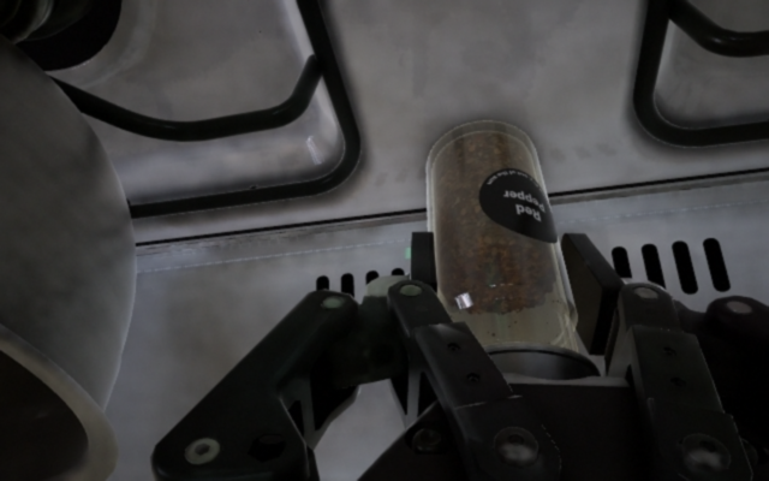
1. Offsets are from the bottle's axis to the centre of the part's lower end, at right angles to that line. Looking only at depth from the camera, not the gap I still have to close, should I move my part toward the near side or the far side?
Toward the far side.
